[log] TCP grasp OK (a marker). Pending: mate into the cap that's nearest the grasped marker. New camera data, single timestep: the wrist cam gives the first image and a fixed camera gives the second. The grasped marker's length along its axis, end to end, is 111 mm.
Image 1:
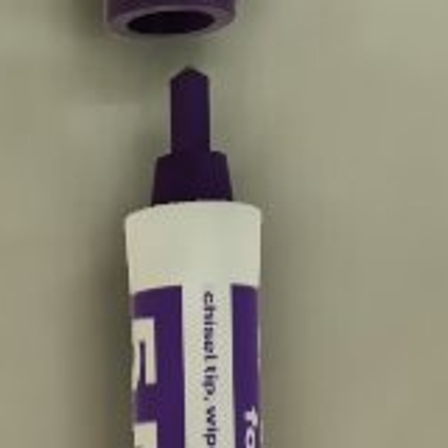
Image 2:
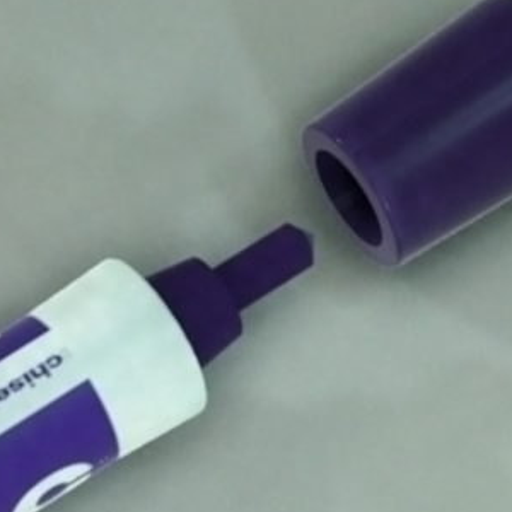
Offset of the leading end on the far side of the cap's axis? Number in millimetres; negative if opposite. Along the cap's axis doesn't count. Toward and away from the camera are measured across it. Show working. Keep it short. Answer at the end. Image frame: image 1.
Image 1: leading end at (188, 64), cap at (170, 22)
Image 2: leading end at (314, 234), cap at (348, 198)
Let g be the gap along the axis, d the offset away from image 1's camera, and s the offset to the right in image 1
s ≈ 2.3 mm
In image 1 it looks 5.1 mm out along the axis: 0.97 g + 0.26 d = 5.1
In image 2 it looks 1.1 mm across the axis (down is positive): 0.53 d + 0.85 s = 1.1
Solving: g = 5.7 mm, d = -1.6 mm
So: -1.6
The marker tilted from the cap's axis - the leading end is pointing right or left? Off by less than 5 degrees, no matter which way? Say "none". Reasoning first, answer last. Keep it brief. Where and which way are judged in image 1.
Leading end at (188, 64)
30 mm back along its center line: (194, 301)
If it were straight, that would be at (189, 303)
The difference has a component of 4.5 px right
At about 7.89 px/mm, that's 4.5 / 7.89 = 0.6 mm
Its back end leans asin(0.6 / 30) = 1° that way, so its leading end points left
So: none
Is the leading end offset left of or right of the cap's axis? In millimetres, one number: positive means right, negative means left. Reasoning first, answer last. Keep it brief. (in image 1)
Leading end at (188, 64), cap at (170, 22)
Gap along the axis ≈ 5.7 mm
Pushed straight in, it lands at (188, 18)
Its miss has a component of 18.1 px right
Scale that way ≈ 7.96 px/mm
Offset = 18.1 / 7.96 = 2.3 mm
So: 2.3
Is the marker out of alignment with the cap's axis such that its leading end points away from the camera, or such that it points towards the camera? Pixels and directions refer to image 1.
away
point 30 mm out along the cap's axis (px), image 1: (171, 260)
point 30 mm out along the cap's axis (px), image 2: (100, 362)
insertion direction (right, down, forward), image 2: [0.81, -0.56, 0.18]
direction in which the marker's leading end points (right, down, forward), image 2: [0.80, -0.54, 0.25]
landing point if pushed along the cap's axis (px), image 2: (361, 203)
